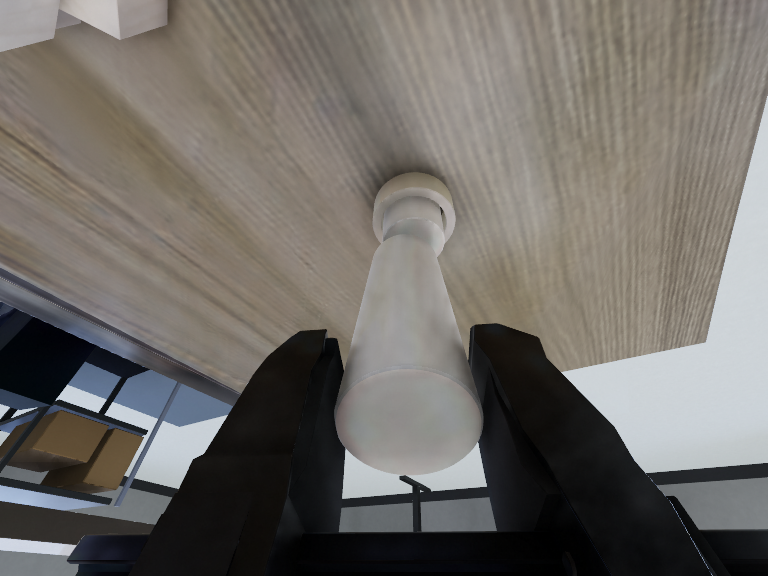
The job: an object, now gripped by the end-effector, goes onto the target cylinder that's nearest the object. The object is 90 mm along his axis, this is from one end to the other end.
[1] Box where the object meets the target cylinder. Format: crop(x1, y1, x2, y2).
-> crop(140, 136, 580, 576)
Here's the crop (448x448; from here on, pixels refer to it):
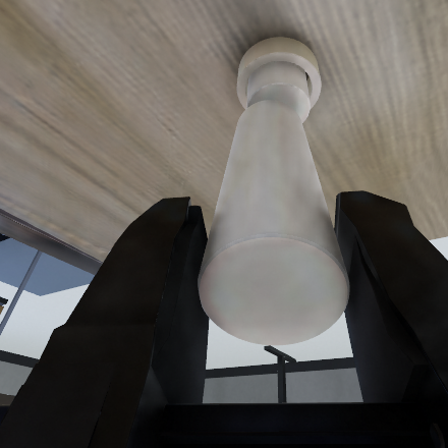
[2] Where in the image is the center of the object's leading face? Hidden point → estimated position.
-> (269, 132)
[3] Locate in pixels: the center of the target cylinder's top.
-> (278, 110)
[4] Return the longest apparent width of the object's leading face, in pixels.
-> 67 px
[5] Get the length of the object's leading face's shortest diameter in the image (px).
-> 62 px
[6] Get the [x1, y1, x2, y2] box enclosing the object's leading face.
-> [236, 99, 302, 161]
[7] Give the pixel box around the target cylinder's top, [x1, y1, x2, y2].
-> [246, 83, 310, 133]
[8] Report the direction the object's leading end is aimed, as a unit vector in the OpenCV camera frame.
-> [0.05, -0.42, 0.91]
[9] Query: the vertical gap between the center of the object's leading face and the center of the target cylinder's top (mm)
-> 10 mm
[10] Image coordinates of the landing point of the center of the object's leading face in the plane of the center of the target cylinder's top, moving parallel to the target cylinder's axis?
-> (269, 118)
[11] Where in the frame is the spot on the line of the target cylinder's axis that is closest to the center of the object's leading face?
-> (279, 124)
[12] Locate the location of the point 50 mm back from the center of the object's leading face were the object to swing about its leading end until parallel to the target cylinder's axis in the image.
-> (271, 232)
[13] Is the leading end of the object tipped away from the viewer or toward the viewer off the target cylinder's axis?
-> Away
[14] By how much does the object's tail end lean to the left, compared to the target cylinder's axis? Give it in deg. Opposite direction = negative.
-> -1
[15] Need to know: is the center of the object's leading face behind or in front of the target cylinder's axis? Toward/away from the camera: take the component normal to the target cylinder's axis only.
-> Behind
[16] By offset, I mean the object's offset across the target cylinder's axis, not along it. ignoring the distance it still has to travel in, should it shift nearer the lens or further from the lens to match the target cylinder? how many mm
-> nearer the lens, 4 mm
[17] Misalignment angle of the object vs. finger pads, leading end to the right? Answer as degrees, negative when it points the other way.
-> 1
